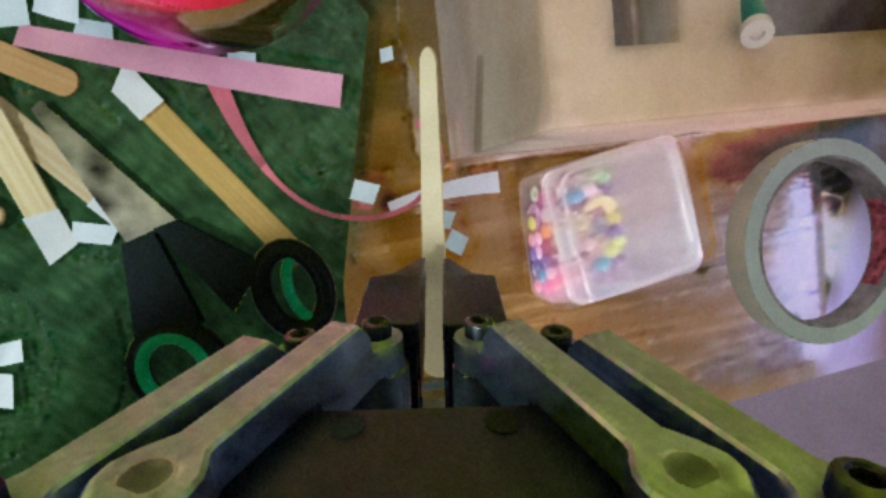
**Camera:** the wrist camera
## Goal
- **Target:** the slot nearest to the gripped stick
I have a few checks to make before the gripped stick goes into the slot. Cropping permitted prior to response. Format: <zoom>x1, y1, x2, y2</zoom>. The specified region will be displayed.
<zoom>370, 290, 510, 430</zoom>
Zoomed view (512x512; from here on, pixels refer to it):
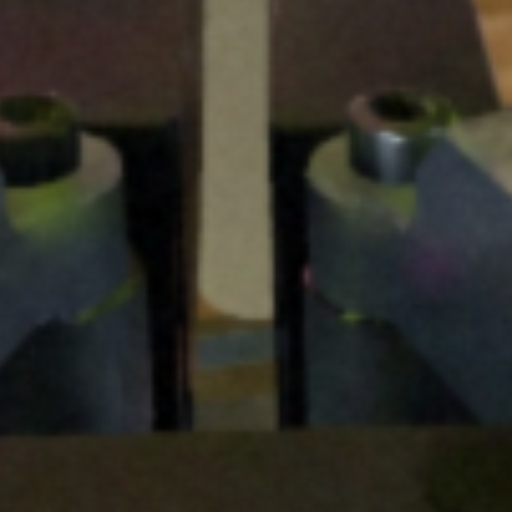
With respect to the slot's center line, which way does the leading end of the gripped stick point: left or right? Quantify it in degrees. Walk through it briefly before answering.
Leading end at (248, 313)
30 mm back along its center line: (241, 71)
If it were straight, that would be at (248, 83)
The difference has a component of 6.8 px left
At about 11.26 px/mm, that's 6.8 / 11.26 = 0.6 mm
Its rear end leans asin(0.6 / 30) = 1° that way, so its leading end points right
Answer: right, 1°
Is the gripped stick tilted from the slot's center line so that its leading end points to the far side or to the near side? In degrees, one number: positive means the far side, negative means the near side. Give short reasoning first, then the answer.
If it were straight, the gripped stick would be seen about 41° from end-on
It's seen about 44° from end-on
Its rear end leans 44 - 41 = 3° to the far side, so its leading end points to the near side
Answer: -3
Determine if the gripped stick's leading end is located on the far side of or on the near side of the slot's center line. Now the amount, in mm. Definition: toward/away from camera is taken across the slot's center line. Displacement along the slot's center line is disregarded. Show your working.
Leading end at (248, 313), slot at (249, 346)
Gap along the axis ≈ 7.7 mm
Pushed straight in, it lands at (248, 365)
Its miss has a component of 19.1 px to the near side
Scale that way ≈ 7.9 px/mm
Offset = 19.1 / 7.9 = 2.4 mm
Answer: near side, 2.4 mm
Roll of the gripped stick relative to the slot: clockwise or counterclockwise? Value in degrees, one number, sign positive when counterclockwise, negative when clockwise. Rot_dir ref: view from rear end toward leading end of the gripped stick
-19
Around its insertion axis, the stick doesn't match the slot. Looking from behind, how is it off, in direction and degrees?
Clockwise by 19°
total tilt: 3°
